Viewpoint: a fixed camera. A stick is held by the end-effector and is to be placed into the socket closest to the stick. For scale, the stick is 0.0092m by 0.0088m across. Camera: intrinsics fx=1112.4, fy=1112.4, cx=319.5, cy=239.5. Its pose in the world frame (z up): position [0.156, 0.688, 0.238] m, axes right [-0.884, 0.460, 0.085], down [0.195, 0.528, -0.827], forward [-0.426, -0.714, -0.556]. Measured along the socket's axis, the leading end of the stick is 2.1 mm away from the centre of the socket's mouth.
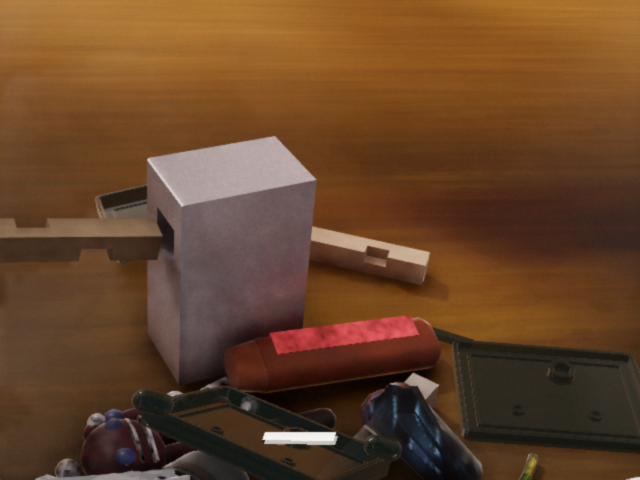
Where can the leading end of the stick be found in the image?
[155, 239]
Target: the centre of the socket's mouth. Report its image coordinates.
[165, 237]
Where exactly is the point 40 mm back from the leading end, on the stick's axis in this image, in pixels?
[21, 240]
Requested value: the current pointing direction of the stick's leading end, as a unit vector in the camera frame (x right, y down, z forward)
[0.89, -0.01, 0.46]
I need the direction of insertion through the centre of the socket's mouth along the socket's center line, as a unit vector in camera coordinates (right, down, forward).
[0.88, -0.19, 0.43]
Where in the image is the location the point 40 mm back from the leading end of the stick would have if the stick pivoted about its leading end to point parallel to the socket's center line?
[23, 266]
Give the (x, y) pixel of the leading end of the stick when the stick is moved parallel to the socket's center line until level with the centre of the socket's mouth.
[162, 237]
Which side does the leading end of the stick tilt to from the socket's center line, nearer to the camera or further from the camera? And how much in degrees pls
Further, 2 degrees
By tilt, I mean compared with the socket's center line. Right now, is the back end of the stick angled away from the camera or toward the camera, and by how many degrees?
Toward the camera, 2 degrees
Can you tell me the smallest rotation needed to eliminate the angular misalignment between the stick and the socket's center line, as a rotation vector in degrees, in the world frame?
[0, 10, 4]
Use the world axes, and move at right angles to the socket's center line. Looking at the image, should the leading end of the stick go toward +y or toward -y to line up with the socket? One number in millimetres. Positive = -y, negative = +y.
-2.5
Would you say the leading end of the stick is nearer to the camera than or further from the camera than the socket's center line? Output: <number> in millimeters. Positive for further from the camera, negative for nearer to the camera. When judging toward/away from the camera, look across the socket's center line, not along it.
3.0
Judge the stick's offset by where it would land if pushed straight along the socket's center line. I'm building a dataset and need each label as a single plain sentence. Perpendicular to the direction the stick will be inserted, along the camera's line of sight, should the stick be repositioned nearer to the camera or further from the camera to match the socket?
It should be repositioned nearer to the camera.
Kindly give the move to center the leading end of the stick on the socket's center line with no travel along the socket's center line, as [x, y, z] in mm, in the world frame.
[0.0, 2.5, 1.7]
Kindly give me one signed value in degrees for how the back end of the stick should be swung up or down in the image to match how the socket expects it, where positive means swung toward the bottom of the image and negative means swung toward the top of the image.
+11°
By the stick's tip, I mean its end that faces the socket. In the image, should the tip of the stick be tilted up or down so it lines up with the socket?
up
